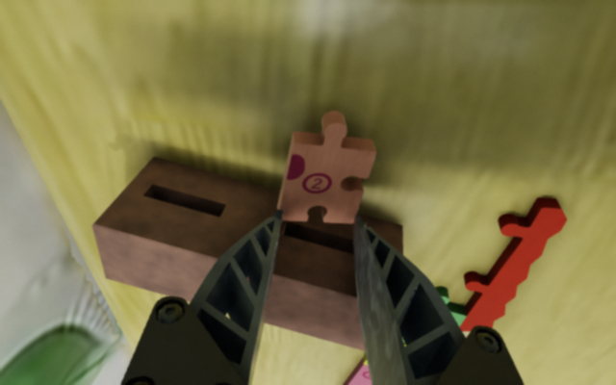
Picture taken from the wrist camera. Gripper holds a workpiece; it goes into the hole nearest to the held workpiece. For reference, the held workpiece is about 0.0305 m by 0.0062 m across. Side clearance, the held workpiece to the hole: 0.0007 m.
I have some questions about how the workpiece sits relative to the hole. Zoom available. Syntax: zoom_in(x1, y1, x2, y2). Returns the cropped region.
zoom_in(200, 60, 410, 270)
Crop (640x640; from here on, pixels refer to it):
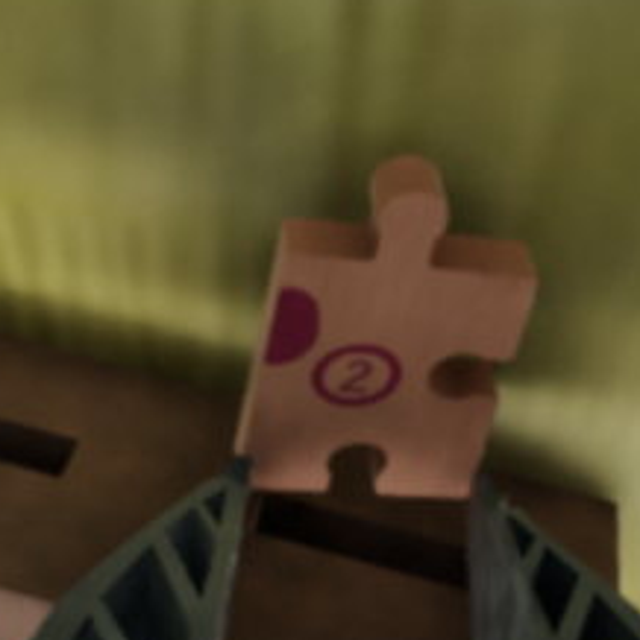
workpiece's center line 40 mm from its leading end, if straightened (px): (429, 216)

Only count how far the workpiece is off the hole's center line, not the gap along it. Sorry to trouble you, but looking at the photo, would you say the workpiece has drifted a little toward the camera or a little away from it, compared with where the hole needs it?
away

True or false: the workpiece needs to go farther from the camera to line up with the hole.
False
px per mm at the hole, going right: 7.5
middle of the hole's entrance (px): (372, 542)

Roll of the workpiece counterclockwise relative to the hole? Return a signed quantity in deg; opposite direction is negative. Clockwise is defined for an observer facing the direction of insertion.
17
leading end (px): (351, 474)
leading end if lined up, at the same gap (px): (387, 498)
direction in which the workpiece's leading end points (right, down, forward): [-0.19, 0.67, 0.72]
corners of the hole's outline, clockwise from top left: (262, 491), (490, 553), (486, 596), (249, 530)
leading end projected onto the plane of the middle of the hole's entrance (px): (337, 518)

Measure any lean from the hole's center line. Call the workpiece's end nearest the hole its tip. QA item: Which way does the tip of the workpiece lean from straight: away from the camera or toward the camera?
The tip leans 6° away from the camera.

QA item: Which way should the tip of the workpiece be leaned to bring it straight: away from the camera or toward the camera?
The tip should be leaned 6° toward the camera.

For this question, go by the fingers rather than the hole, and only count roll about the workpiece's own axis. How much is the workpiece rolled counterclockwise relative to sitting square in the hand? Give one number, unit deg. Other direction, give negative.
8
